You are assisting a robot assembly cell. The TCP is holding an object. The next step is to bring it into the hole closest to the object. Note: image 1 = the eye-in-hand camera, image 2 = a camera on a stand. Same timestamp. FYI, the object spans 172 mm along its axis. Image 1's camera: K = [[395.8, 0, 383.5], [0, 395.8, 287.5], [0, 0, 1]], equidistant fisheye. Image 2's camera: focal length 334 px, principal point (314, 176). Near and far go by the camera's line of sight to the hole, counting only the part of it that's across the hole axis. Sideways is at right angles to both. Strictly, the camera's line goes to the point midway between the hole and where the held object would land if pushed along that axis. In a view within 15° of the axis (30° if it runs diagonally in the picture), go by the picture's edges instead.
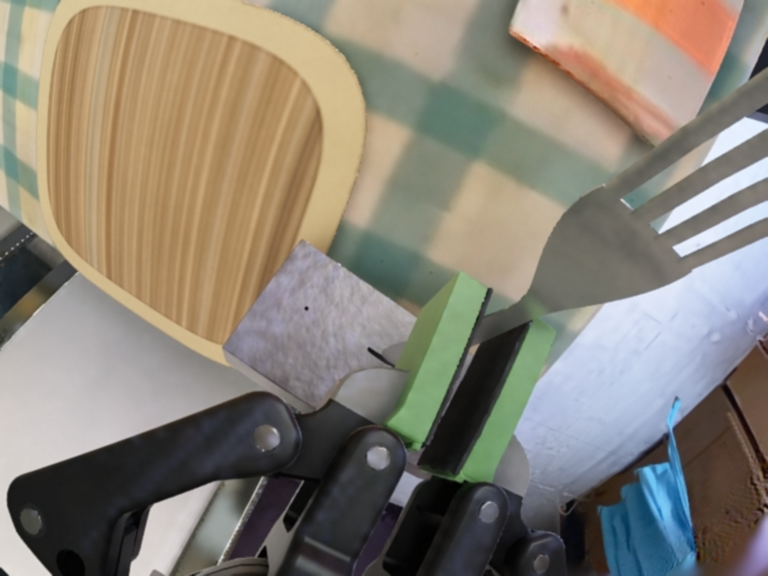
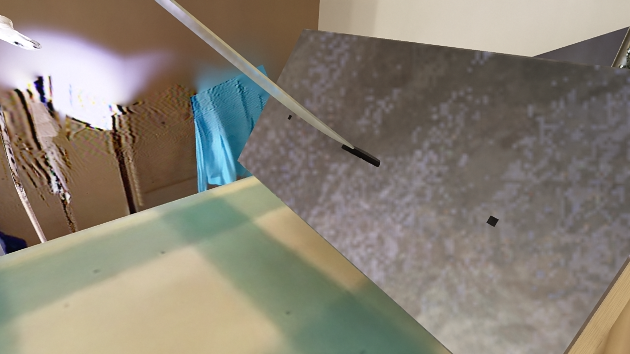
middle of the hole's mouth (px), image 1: (382, 358)
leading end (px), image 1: (391, 362)
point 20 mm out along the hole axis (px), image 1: (398, 351)
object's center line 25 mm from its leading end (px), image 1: (408, 354)
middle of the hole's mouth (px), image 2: (360, 153)
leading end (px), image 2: (346, 145)
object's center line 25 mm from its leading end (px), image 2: (290, 105)
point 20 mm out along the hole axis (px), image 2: (313, 127)
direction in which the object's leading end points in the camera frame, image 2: [0.61, 0.31, 0.73]
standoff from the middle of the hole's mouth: 3.1 mm
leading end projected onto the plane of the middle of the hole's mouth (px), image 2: (352, 148)
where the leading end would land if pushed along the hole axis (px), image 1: (388, 363)
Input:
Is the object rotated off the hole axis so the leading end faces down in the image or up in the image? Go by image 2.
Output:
down
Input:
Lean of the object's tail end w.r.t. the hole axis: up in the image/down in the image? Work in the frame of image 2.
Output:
up
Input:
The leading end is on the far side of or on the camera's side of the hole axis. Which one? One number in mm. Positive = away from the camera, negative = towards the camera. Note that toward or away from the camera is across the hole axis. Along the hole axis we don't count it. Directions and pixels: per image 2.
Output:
3.7
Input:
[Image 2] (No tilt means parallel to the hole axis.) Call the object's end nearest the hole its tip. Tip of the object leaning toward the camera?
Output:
No
